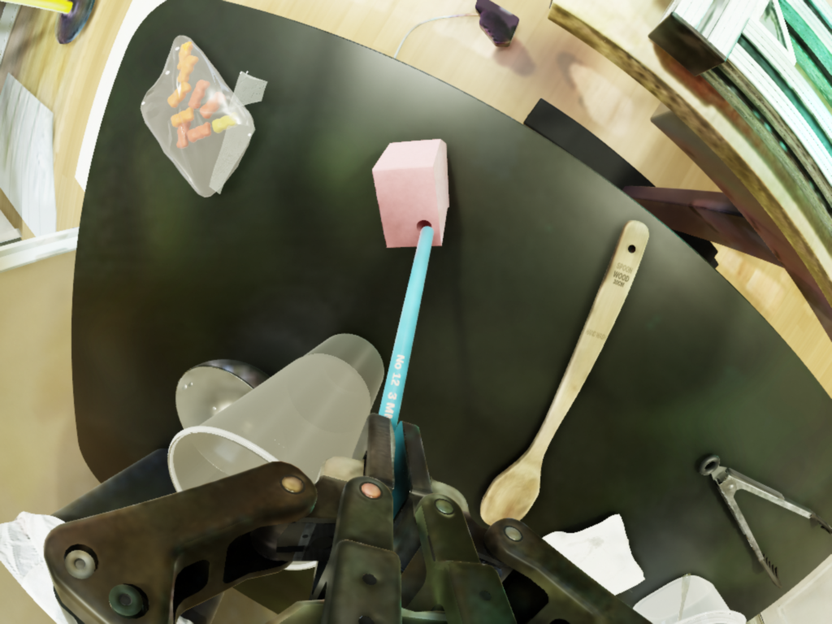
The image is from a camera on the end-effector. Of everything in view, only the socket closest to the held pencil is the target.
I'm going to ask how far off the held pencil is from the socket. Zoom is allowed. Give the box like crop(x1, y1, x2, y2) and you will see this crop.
crop(360, 190, 460, 290)
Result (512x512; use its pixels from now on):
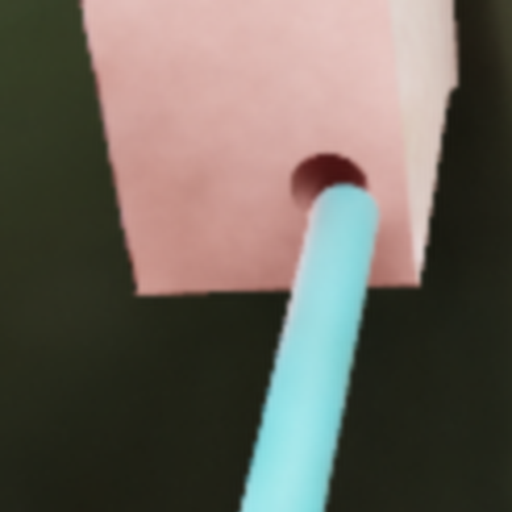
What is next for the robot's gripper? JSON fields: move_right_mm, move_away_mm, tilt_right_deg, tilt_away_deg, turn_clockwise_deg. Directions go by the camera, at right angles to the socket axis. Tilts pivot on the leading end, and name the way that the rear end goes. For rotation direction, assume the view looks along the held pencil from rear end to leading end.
{"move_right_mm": -2.4, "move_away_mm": 0.5, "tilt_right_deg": 0, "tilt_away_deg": -6, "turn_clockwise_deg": 0}
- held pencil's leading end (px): (347, 207)
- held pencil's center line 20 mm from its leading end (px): (322, 322)
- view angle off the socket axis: 29.3°
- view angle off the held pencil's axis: 36.2°
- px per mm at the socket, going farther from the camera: 7.9
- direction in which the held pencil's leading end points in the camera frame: [0.15, -0.73, 0.67]
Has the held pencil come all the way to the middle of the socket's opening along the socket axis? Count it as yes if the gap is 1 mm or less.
no
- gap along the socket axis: 4.3 mm
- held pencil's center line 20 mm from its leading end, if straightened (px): (325, 304)
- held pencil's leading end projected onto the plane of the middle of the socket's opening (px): (351, 188)
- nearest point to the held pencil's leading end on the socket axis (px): (324, 207)
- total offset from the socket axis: 2.4 mm
